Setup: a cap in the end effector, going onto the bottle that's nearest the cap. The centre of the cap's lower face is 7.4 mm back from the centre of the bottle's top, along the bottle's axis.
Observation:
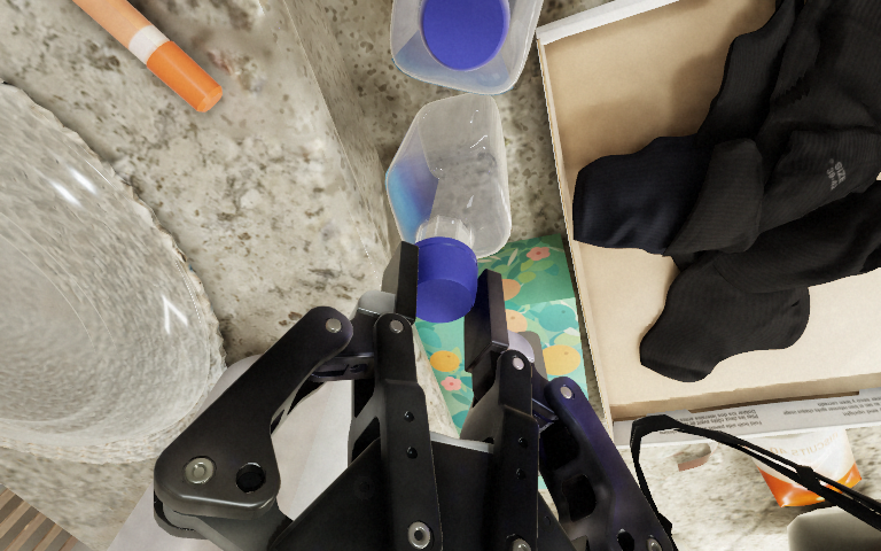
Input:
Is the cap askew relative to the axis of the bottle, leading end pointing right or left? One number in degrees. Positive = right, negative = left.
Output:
-7
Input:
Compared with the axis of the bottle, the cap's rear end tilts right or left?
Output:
right
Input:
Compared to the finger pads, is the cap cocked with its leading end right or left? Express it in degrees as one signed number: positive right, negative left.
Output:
0
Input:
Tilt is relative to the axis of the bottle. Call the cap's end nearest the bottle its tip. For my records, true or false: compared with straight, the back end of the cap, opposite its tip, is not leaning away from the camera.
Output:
False
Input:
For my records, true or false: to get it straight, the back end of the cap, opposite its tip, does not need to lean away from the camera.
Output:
True
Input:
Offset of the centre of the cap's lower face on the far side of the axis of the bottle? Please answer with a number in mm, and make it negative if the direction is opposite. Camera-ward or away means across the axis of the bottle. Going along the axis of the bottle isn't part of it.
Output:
-2.2
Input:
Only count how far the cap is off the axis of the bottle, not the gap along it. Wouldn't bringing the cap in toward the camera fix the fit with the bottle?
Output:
No
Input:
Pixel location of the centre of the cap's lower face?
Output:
(439, 264)
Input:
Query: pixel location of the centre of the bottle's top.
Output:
(440, 259)
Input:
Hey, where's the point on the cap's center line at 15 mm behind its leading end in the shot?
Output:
(439, 290)
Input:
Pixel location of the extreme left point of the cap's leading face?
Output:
(401, 261)
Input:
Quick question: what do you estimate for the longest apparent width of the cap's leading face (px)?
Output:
76 px
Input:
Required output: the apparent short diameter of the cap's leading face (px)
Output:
56 px
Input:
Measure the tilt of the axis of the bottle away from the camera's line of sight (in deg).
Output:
33°
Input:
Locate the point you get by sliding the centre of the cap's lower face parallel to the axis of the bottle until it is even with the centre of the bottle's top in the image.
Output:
(441, 255)
